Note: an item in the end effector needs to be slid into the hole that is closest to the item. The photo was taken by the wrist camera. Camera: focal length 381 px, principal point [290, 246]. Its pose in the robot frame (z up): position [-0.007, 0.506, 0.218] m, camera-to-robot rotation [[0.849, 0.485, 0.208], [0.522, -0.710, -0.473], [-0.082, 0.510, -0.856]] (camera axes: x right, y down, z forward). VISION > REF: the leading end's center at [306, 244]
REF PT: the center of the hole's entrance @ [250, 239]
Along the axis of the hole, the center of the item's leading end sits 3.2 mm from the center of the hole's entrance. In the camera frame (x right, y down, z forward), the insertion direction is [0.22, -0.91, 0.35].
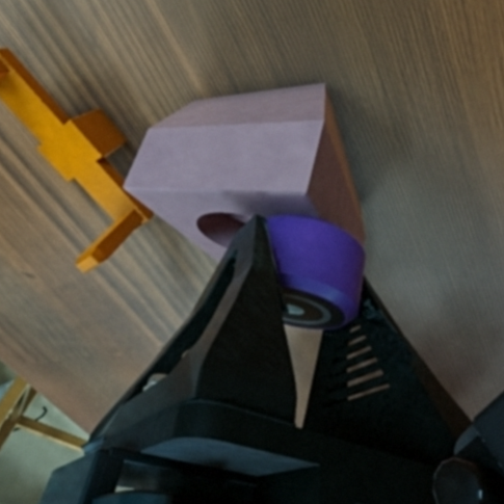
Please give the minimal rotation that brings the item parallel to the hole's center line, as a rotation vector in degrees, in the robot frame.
[7, 3, 0]

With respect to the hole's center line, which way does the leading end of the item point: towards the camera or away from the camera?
away

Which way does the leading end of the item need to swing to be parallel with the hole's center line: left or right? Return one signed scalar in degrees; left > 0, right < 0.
0

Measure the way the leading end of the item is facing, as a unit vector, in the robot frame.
[-0.14, 0.50, -0.86]

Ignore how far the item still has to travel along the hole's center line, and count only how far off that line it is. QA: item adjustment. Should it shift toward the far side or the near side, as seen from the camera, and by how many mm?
Far side, 19.5 mm

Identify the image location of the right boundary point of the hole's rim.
[303, 253]

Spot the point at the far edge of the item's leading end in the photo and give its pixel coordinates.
[297, 266]

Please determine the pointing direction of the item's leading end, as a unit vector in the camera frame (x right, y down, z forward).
[0.21, -0.86, 0.47]

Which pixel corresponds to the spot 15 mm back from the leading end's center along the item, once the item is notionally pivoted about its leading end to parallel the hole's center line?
[298, 280]

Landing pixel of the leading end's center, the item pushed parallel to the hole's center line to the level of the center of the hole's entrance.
[308, 236]
